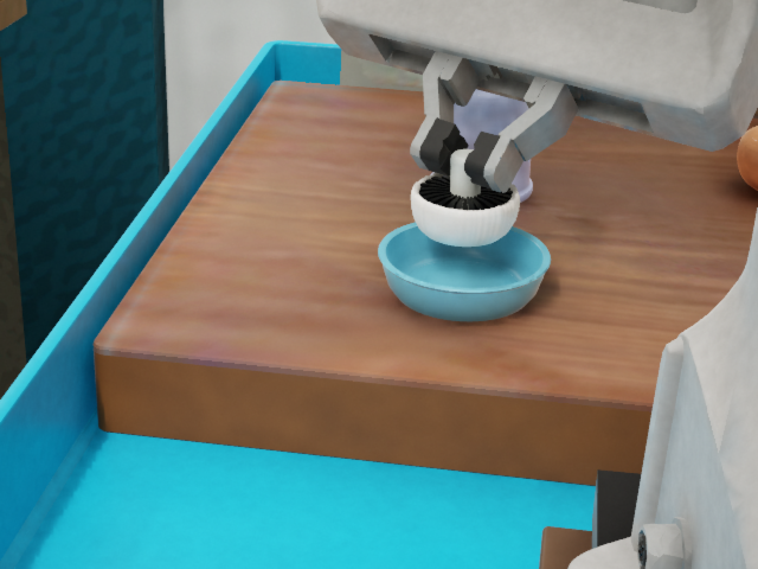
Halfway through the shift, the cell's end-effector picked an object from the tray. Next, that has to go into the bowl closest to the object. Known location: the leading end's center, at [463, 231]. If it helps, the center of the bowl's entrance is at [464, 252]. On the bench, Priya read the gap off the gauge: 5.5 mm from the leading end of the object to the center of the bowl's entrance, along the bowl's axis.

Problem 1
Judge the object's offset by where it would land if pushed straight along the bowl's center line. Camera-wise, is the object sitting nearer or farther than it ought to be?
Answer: farther
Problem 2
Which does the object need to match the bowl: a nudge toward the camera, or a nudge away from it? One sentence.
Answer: It needs a nudge toward the camera.
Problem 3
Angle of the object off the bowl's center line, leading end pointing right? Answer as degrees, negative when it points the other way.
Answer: 0
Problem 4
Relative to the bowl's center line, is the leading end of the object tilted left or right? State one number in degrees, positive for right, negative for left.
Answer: 0
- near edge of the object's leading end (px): [462, 249]
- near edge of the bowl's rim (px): [462, 286]
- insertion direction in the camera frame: [-0.03, 0.90, 0.44]
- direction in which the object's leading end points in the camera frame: [-0.02, 0.90, 0.44]
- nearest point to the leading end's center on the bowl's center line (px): [465, 240]
